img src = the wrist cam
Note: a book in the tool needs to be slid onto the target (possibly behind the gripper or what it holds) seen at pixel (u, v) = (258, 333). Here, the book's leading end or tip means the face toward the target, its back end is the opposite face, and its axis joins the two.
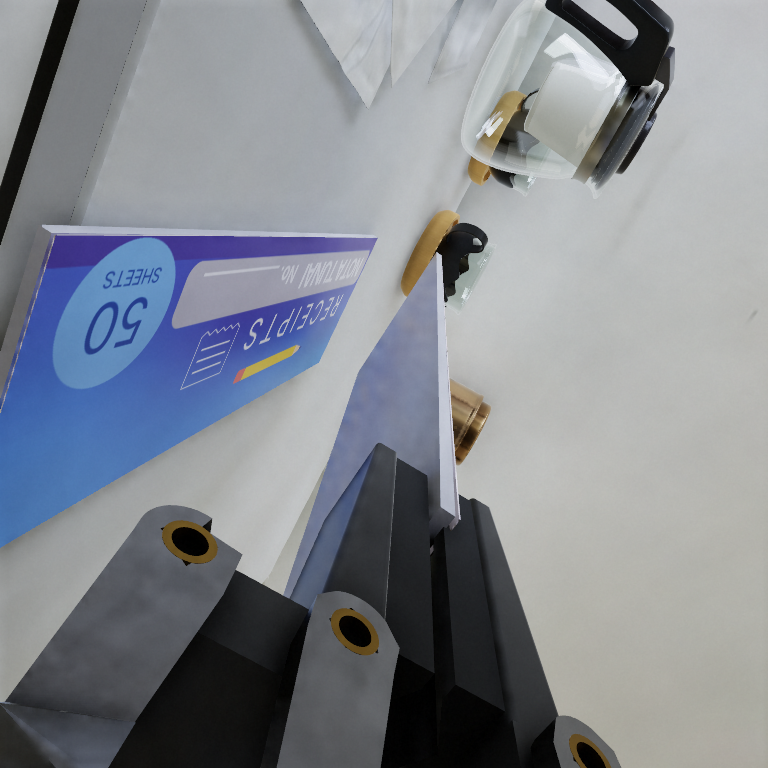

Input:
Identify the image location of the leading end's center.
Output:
(375, 400)
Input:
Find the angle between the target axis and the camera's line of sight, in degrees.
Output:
72 deg
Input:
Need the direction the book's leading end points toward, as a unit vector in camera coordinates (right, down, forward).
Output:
[-0.85, -0.52, -0.13]
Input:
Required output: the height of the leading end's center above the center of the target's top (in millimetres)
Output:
61.6 mm
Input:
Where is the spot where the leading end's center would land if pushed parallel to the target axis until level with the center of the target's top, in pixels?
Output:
(249, 330)
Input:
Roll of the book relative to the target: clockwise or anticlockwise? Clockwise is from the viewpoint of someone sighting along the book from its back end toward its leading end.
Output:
anticlockwise
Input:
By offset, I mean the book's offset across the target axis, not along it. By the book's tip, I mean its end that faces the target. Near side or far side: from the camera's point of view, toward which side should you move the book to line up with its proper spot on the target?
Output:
Far side
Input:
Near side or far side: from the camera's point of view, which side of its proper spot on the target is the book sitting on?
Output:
Near side
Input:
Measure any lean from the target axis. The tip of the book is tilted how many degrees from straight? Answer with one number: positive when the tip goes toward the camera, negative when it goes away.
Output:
+13°
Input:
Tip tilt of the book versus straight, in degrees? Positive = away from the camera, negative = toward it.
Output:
-13°
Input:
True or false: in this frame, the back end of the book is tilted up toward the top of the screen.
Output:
False
